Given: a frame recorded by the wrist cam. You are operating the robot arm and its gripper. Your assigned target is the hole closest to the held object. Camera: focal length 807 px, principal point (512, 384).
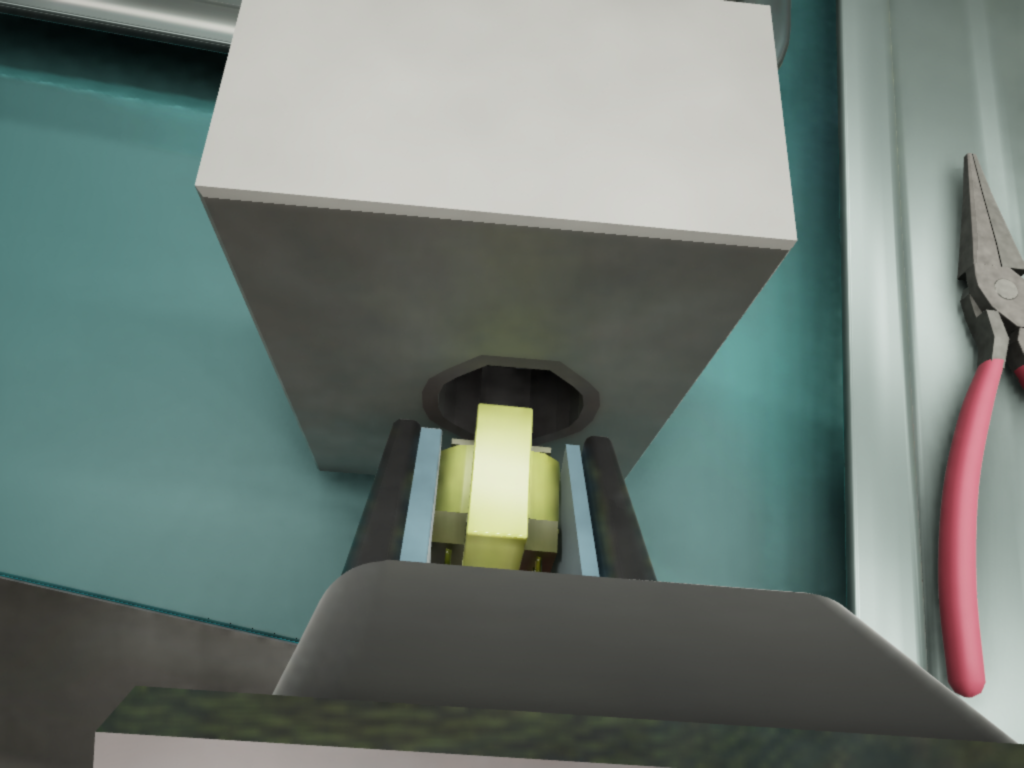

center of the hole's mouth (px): (509, 406)
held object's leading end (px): (498, 448)
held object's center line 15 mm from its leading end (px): (492, 537)
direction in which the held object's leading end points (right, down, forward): [0.05, -0.82, 0.57]
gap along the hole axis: 6.1 mm
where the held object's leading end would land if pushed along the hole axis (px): (500, 412)
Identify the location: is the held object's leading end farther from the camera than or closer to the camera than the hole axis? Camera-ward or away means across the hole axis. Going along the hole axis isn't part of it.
farther
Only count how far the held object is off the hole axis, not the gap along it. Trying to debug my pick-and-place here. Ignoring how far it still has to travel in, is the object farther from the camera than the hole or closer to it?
Farther
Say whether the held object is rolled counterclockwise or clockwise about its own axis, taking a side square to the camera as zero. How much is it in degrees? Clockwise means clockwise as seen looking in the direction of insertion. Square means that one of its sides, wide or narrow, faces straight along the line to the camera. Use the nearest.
clockwise, 3 degrees
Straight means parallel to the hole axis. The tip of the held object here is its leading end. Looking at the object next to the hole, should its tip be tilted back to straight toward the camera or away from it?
Its tip should be tilted back toward the camera.
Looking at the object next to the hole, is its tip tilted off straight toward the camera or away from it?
Its tip is tilted off away from the camera.
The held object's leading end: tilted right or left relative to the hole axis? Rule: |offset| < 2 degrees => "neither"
neither
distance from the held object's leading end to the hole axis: 2.9 mm
